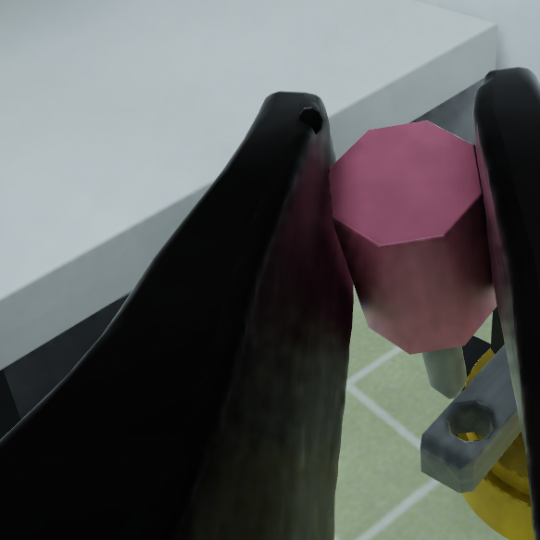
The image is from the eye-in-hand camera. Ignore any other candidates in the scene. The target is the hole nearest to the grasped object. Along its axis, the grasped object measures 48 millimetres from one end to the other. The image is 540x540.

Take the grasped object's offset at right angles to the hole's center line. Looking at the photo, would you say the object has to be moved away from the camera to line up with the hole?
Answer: Yes

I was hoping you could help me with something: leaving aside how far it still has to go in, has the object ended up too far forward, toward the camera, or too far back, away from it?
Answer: forward

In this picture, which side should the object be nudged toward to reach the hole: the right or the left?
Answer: It should be nudged toward the right.

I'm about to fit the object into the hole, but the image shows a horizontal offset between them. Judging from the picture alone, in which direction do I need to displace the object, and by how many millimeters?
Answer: Right, 2.8 mm.

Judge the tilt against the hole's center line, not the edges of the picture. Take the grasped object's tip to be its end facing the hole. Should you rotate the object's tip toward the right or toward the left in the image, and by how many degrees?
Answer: Toward the left, 6°

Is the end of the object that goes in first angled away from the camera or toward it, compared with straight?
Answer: away

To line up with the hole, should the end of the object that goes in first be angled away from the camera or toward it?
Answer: toward
